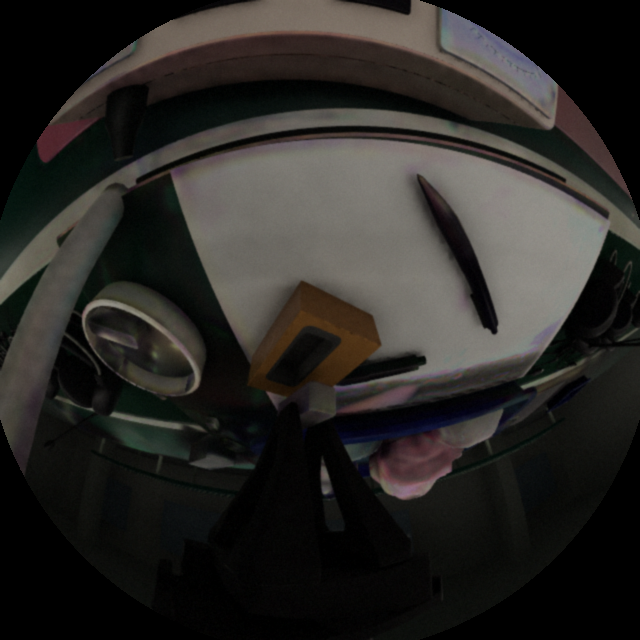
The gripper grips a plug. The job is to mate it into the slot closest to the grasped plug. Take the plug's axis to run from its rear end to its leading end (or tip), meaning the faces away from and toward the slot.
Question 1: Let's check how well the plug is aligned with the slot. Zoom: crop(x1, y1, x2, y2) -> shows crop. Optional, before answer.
crop(220, 280, 390, 450)
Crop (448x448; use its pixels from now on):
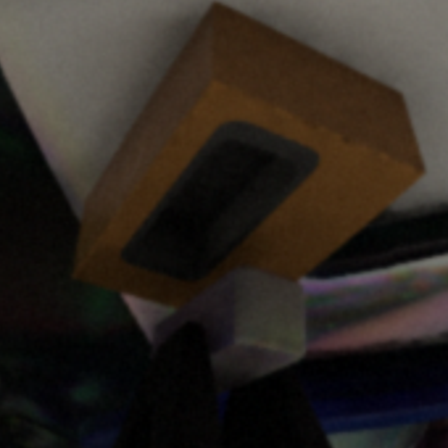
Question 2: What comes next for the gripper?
Tilt the plug's rear end 3° to the right and 5° toward the viewer, pivoting on its leading end. Shift the plug 0.3 cm to the left and 1.8 cm toward the viewer. Then guide it straight in.
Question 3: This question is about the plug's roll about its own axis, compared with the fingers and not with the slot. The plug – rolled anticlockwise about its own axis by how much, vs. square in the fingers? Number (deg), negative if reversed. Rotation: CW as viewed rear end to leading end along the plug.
-1
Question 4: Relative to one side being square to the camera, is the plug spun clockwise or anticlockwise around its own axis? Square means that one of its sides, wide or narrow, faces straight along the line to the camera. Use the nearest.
Clockwise
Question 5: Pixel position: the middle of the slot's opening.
(209, 214)
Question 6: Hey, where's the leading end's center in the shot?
(223, 301)
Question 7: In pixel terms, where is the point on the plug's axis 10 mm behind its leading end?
(220, 348)
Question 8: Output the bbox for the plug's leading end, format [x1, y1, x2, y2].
[153, 257, 306, 335]
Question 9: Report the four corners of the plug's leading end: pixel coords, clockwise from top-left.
(153, 320), (239, 257), (306, 277), (210, 335)
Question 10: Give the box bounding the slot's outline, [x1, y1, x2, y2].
[129, 134, 306, 273]
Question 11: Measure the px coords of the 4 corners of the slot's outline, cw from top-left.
(224, 134), (306, 167), (199, 273), (129, 252)
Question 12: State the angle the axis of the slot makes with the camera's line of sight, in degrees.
53
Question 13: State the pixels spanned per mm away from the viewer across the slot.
3.3
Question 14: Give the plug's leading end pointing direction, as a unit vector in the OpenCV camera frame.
[0.02, -0.74, 0.67]
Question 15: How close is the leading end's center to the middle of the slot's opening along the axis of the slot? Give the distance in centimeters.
0.8 cm
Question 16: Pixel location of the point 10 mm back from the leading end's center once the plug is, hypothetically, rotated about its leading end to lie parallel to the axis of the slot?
(223, 347)
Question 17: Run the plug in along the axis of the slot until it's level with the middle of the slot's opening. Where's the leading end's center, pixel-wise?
(222, 266)
